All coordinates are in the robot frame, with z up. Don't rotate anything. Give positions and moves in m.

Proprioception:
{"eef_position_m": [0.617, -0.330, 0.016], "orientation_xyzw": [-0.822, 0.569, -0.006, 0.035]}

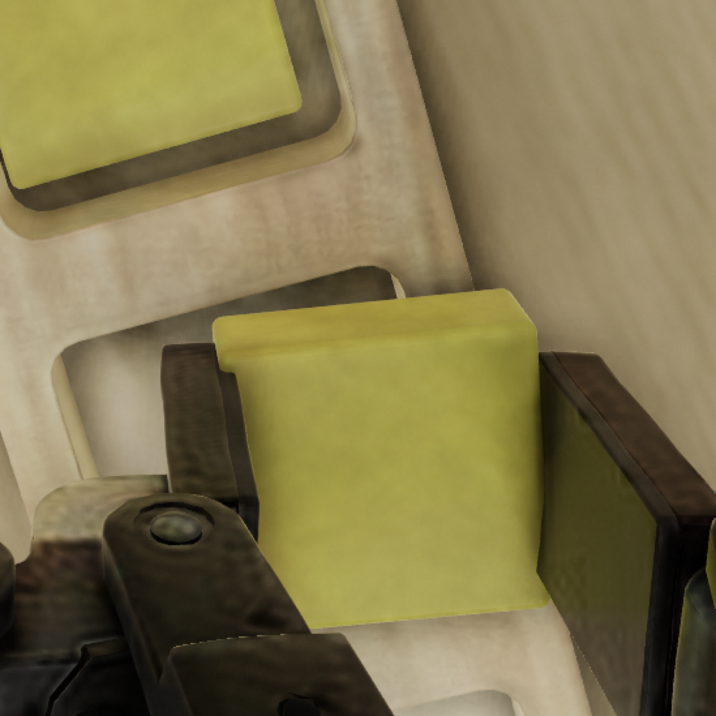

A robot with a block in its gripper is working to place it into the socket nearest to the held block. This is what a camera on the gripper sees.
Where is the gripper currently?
[0.617, -0.330, 0.016]
